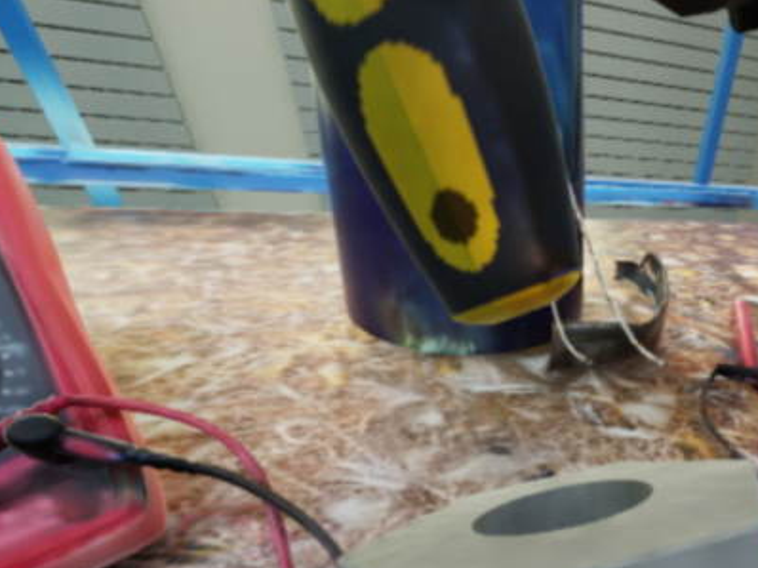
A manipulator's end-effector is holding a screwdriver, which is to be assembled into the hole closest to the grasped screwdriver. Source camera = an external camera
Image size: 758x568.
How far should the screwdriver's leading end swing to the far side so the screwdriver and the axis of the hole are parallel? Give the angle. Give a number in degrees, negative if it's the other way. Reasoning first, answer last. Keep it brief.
If it were straight, the screwdriver would be seen about 102° from end-on
It's seen about 88° from end-on
Its rear end leans 102 - 88 = 14° to the near side, so its leading end points to the far side
=> -14

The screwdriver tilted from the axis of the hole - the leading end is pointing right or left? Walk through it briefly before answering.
Leading end at (524, 312)
30 mm back along its center line: (451, 120)
If it were straight, that would be at (488, 134)
The difference has a component of 31.9 px left
At about 6.18 px/mm, that's 31.9 / 6.18 = 5.2 mm
Its rear end leans asin(5.2 / 30) = 10° that way, so its leading end points right
=> Right
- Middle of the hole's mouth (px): (563, 503)
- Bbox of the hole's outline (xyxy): [471, 479, 653, 536]
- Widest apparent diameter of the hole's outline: 185 px
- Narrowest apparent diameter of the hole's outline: 42 px
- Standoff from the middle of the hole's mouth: 35.0 mm
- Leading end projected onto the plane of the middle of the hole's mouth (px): (562, 499)
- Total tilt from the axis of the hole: 17°
